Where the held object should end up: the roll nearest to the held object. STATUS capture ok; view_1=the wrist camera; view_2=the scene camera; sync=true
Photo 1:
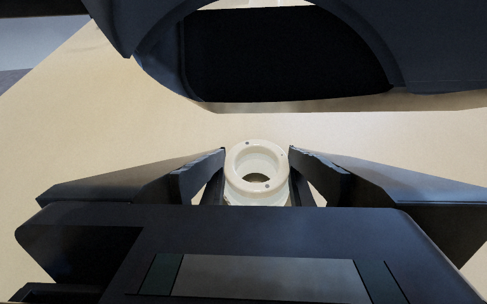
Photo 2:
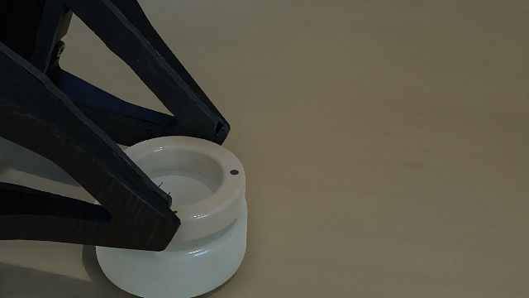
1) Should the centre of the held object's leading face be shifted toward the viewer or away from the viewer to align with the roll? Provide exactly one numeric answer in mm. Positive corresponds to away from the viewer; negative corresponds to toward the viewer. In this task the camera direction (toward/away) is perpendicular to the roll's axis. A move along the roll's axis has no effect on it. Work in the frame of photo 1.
-1.8
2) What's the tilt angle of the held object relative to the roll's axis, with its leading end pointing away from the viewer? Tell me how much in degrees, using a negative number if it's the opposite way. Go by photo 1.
-0.2
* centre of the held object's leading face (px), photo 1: (256, 170)
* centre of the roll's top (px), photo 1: (256, 175)
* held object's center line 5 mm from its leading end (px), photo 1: (256, 165)
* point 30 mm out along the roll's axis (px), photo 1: (257, 143)
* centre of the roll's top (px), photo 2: (170, 203)
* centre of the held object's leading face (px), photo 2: (176, 197)
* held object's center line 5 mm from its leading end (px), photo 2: (175, 183)
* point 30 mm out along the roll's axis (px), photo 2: (166, 114)
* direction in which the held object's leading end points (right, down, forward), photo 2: [-0.05, 0.82, 0.57]
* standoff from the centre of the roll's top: 2.8 mm
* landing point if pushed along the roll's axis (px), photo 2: (176, 204)
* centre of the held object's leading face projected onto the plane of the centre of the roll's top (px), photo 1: (256, 173)
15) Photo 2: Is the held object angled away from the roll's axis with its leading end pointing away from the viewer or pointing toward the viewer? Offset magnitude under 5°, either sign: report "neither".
neither
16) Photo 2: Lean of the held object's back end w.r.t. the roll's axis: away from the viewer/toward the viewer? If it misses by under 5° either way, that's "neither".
neither
